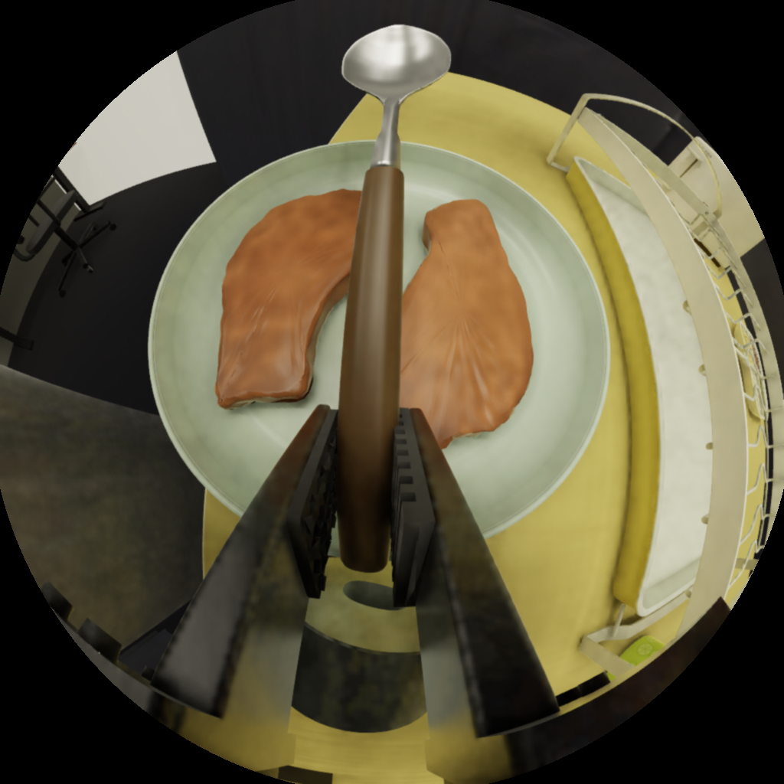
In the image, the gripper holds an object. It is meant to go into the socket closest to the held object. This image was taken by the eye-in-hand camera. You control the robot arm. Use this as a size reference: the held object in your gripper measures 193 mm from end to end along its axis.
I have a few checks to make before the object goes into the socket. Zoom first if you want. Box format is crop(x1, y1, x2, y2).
crop(230, 370, 560, 700)
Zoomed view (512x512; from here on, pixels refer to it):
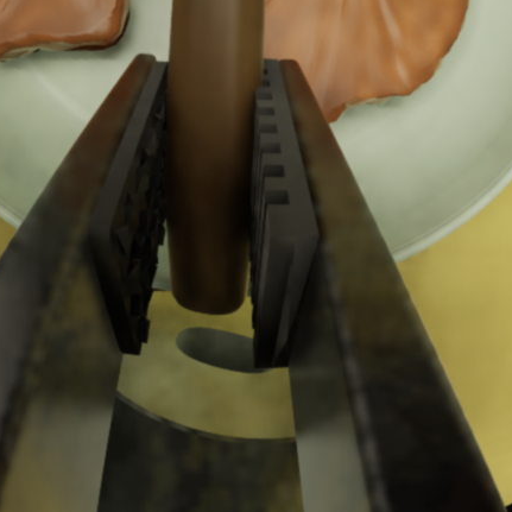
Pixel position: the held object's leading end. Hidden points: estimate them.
(209, 303)
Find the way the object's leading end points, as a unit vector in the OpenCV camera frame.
[-0.05, 0.99, 0.12]
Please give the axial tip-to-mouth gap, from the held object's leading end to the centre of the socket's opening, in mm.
8 mm
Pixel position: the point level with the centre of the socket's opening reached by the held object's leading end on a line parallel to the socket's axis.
(200, 340)
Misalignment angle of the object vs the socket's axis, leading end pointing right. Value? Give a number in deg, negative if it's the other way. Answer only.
8
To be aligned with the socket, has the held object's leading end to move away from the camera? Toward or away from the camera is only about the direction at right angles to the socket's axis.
no
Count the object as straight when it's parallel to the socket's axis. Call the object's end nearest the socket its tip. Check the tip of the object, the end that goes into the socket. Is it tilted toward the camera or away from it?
Away from it
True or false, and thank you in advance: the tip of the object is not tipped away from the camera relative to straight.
False
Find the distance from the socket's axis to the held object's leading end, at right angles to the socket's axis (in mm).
5 mm
